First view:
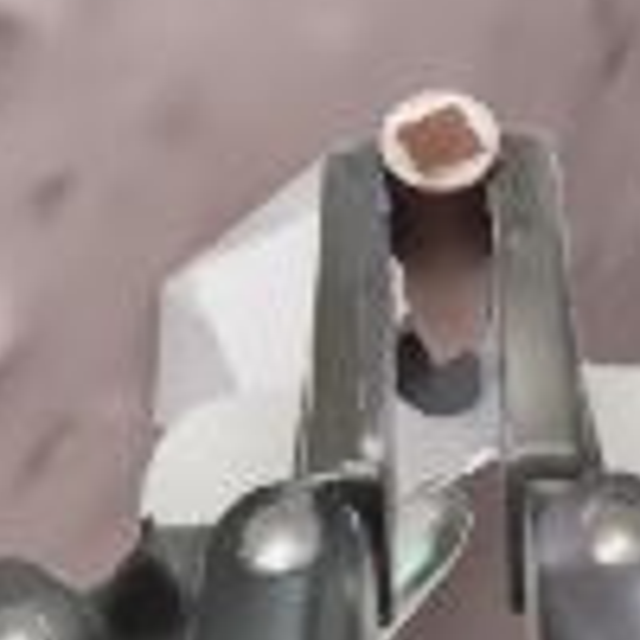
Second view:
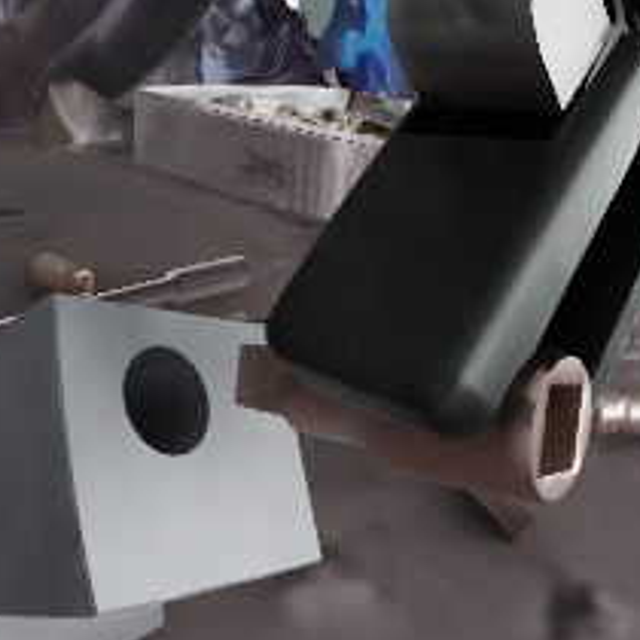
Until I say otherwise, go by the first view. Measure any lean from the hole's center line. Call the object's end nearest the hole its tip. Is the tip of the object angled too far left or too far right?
Too far right
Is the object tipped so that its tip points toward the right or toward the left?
Its tip points toward the right.
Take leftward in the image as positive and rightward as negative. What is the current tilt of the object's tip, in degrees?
-6°
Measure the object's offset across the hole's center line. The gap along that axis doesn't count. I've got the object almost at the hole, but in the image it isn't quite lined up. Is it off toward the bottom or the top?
top
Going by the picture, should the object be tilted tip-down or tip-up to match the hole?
tip-up
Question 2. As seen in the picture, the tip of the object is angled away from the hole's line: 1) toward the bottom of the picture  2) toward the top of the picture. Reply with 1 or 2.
1
